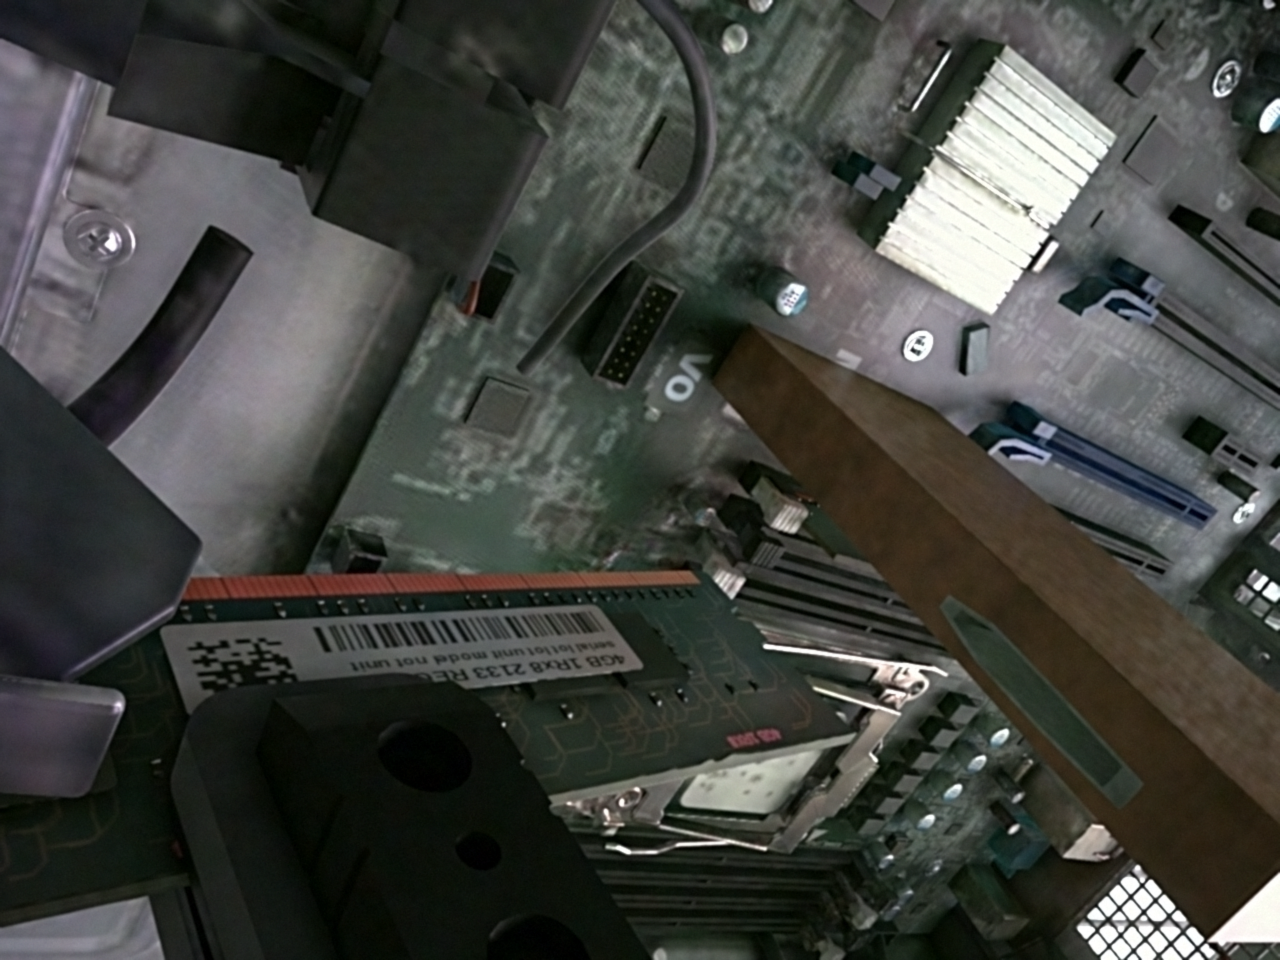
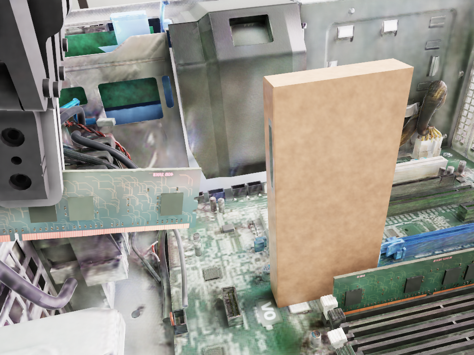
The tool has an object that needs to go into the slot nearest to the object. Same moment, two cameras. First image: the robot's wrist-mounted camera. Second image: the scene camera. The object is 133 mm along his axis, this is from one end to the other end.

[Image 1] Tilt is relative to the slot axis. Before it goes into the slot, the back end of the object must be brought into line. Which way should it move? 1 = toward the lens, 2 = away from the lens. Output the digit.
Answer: 2
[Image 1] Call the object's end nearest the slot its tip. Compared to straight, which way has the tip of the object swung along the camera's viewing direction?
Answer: Away from the camera
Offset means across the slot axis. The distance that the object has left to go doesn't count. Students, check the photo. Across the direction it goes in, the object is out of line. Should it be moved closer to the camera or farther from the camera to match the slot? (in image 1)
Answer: Closer
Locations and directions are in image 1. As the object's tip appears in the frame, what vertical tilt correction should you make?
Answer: Tip tilted down
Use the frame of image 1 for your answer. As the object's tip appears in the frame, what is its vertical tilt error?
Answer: Tip tilted up
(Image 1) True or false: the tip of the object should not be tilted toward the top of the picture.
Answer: True
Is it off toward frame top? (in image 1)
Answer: No
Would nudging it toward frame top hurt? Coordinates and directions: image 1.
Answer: No
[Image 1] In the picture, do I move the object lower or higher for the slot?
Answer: Move it higher in the picture.
